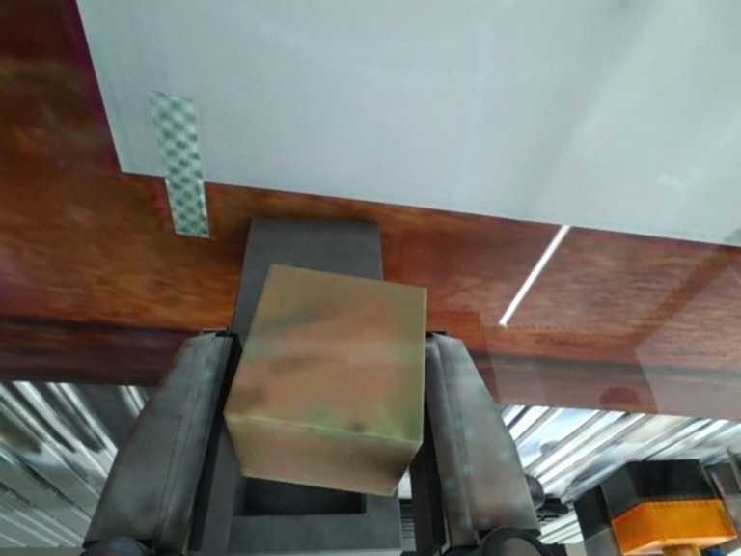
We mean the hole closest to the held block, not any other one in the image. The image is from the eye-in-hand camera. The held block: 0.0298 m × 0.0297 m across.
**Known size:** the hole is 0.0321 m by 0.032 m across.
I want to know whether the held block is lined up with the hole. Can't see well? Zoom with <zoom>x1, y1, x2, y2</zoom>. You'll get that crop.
<zoom>170, 256, 470, 556</zoom>
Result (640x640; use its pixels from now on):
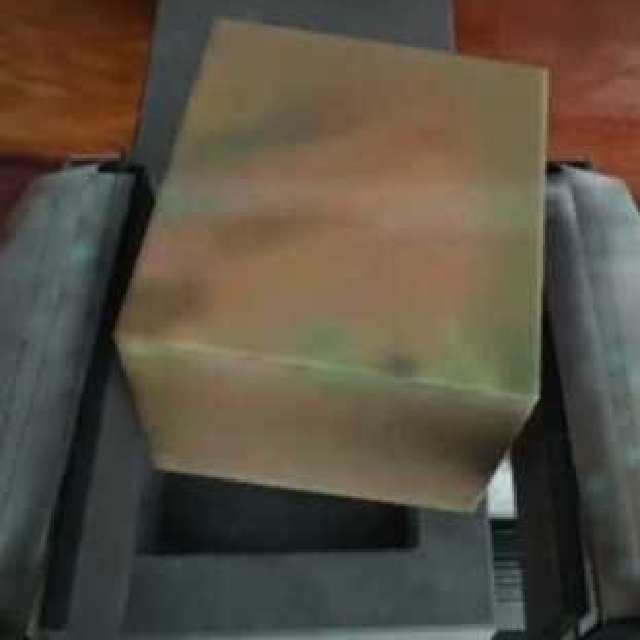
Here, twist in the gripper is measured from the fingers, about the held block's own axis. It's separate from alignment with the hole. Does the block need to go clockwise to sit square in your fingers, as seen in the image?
No
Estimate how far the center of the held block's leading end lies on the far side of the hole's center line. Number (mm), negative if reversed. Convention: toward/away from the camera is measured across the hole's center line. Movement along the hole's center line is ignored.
-3
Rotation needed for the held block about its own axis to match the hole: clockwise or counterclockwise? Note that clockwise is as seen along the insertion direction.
counterclockwise
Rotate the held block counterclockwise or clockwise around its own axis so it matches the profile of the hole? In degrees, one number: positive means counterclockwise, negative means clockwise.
8
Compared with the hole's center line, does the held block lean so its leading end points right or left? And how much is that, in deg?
2° left
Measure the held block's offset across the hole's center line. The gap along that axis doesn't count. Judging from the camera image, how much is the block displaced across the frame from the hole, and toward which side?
6 mm toward the right
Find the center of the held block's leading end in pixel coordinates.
(339, 338)
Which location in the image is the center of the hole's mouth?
(286, 410)
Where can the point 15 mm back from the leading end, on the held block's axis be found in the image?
(348, 271)
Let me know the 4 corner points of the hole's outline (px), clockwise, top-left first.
(170, 289), (411, 290), (419, 549), (134, 555)
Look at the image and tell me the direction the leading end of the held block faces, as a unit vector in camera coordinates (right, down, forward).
[-0.12, 0.63, 0.77]
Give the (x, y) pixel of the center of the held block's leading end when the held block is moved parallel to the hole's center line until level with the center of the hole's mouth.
(334, 429)
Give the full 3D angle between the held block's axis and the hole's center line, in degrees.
2
